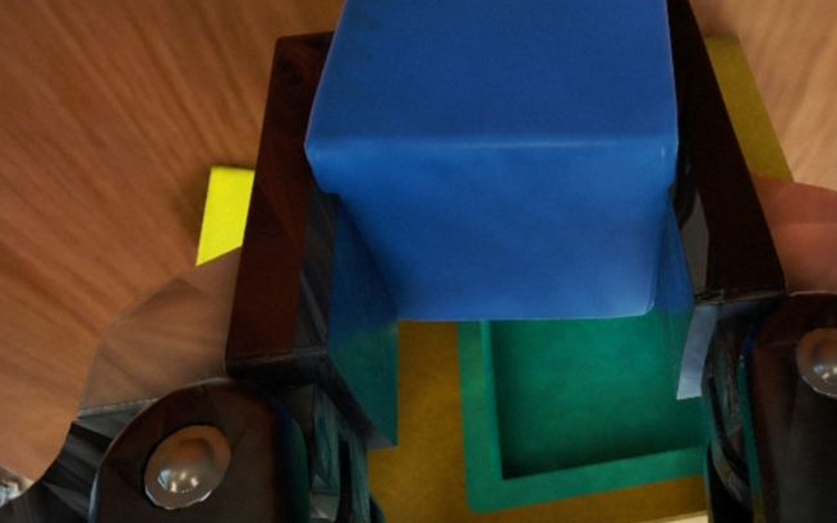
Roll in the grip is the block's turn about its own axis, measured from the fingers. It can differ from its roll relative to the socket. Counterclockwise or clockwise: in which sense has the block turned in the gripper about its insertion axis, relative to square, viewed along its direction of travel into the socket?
Clockwise
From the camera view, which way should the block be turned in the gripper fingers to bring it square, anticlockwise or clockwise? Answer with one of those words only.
anticlockwise
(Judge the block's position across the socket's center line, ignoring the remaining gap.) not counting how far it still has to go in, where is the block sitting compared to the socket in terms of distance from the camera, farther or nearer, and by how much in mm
farther, 4.3 mm
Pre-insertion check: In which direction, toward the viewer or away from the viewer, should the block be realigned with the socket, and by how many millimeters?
Toward the viewer, 4.3 mm
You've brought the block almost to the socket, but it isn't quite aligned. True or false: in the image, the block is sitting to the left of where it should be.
True
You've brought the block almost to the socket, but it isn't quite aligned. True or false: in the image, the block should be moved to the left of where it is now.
False
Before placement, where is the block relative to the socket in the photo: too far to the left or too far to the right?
It's too far to the left.
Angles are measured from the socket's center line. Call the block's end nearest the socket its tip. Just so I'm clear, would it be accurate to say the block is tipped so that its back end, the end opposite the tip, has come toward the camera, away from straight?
No
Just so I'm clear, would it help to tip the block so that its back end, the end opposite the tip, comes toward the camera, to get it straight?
Yes
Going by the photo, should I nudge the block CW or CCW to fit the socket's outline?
Nudge it 9° CCW.
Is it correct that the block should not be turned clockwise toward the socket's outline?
Yes
